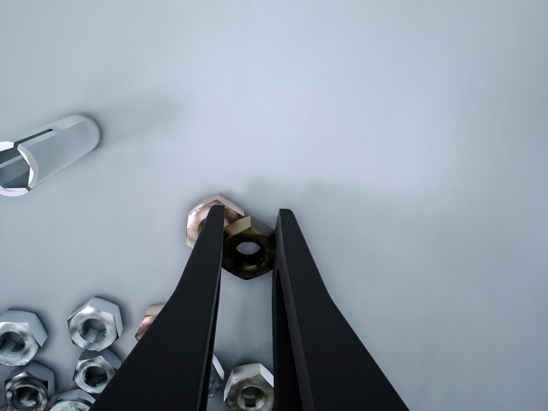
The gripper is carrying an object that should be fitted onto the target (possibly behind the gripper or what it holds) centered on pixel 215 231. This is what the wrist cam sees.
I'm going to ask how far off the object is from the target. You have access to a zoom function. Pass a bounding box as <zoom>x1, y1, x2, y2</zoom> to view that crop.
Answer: <zoom>150, 120, 330, 300</zoom>
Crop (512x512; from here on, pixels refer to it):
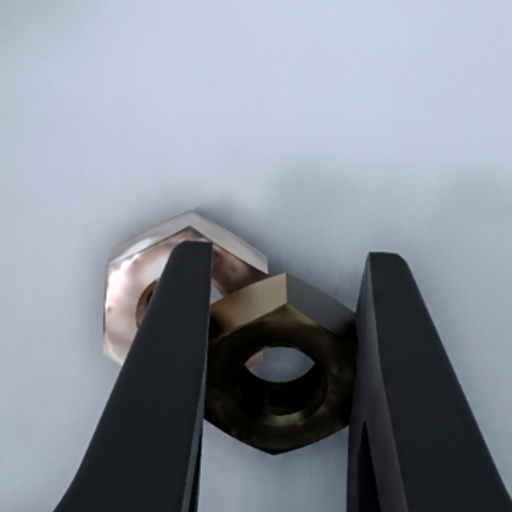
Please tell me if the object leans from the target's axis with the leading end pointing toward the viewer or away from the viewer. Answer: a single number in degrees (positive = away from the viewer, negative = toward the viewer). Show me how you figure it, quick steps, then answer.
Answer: If it were straight, the object would be seen about 20° from end-on
It's seen about 32° from end-on
Its tail end leans 32 - 20 = 12° away from the viewer, so its leading end points toward the viewer
Final answer: -12
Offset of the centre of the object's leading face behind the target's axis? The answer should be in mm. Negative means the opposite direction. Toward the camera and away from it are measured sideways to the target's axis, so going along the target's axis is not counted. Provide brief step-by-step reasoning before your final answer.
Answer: Leading end at (279, 345), target at (185, 317)
Gap along the axis ≈ 2.5 mm
Pushed straight on, it lands at (278, 336)
Its miss has a component of 20.0 px away from the viewer
Scale that way ≈ 9.56 px/mm
Offset = 20.0 / 9.56 = 2.1 mm
Final answer: 2.1
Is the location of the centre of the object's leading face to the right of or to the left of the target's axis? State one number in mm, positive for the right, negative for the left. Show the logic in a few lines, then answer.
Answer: Leading end at (279, 345), target at (185, 317)
Gap along the axis ≈ 2.5 mm
Pushed straight on, it lands at (278, 336)
Its miss has a component of 93.2 px to the right
Scale that way ≈ 10.15 px/mm
Offset = 93.2 / 10.15 = 9.2 mm
Final answer: 9.2
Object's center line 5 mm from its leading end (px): (279, 373)
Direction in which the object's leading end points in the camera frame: [-0.05, -0.46, 0.88]
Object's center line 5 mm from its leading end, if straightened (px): (281, 363)
